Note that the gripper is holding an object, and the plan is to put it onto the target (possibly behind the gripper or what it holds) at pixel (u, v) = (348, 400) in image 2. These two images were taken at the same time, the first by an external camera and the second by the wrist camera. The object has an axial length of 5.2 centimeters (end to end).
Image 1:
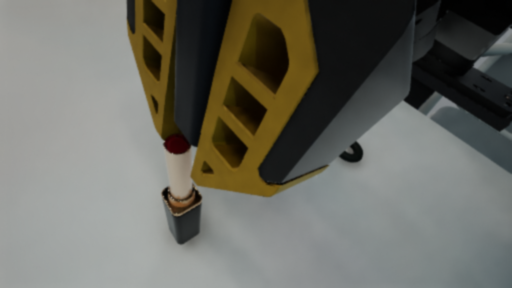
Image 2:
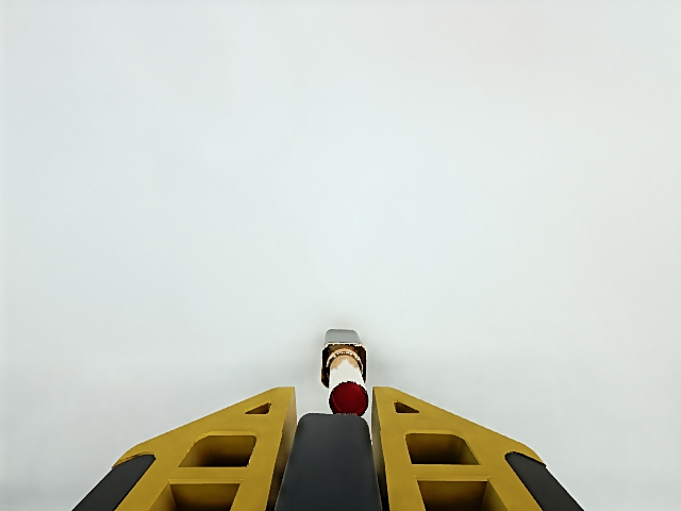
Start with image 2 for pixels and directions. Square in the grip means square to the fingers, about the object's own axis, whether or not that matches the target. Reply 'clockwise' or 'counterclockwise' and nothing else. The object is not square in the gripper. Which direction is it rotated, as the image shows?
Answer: clockwise
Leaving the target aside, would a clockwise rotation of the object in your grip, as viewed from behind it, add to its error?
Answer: Yes
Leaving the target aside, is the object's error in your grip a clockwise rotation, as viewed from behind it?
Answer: Yes
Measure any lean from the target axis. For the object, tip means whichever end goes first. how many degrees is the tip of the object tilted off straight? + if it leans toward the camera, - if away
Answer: +4°
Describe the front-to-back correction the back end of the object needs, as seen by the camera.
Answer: Leaning toward the camera
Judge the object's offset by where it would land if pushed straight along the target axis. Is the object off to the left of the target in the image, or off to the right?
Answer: It's off to the left.
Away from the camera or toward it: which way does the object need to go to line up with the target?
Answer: toward
